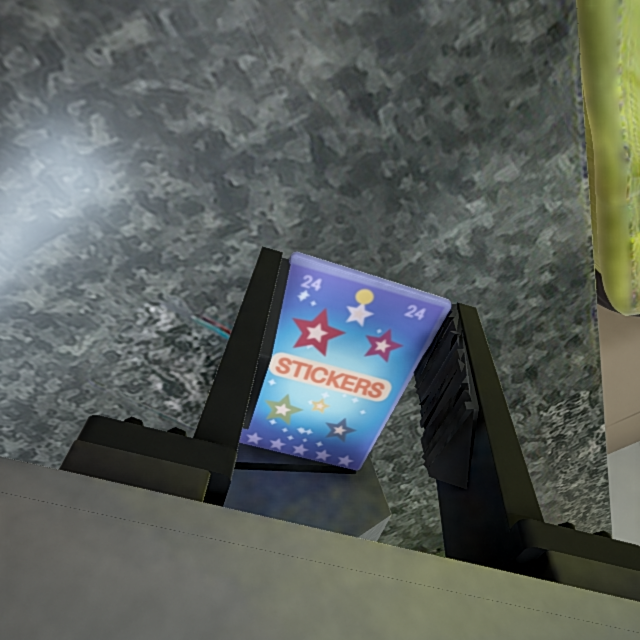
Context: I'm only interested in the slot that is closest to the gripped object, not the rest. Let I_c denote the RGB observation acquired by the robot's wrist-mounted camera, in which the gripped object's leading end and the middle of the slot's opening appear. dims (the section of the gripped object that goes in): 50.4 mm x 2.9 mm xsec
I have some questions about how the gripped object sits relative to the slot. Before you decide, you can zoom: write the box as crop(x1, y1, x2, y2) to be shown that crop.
crop(150, 200, 470, 520)
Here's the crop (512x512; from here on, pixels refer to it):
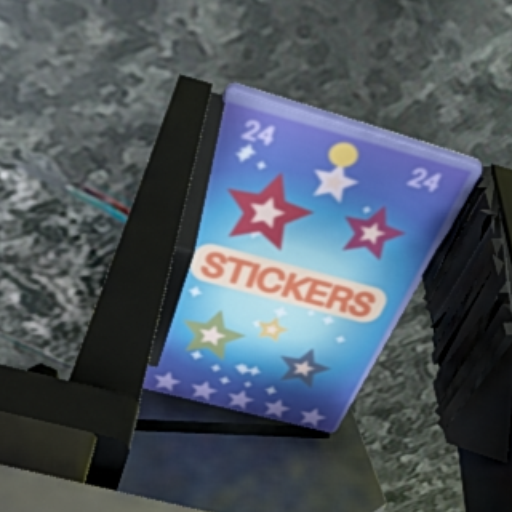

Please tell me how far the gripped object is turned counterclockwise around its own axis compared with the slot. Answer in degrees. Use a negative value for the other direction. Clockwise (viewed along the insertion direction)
-14.6
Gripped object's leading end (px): (237, 408)
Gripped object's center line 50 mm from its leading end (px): (300, 259)

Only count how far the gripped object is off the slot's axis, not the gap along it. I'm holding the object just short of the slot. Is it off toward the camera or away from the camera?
It's off away from the camera.

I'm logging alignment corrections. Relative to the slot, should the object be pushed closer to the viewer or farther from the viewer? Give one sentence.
It should be pushed closer to the viewer.
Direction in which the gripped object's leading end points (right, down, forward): [-0.28, 0.77, 0.58]
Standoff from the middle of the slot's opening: 1.6 mm
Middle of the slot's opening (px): (231, 429)

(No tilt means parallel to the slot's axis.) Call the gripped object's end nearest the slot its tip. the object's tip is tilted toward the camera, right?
no
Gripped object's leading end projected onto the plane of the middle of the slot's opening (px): (235, 413)
